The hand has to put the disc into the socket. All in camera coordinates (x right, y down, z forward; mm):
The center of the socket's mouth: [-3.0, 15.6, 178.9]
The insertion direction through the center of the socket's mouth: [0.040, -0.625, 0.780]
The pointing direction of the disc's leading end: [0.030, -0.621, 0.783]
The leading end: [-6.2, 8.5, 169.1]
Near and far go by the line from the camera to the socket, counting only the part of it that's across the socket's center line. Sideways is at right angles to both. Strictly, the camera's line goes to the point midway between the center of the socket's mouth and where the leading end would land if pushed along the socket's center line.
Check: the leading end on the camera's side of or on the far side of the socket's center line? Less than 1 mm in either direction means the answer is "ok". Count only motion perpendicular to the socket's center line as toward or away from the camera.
Camera's side

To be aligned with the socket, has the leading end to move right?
Yes

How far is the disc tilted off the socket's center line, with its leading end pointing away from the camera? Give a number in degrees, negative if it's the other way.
0

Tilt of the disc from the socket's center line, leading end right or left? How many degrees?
1° left
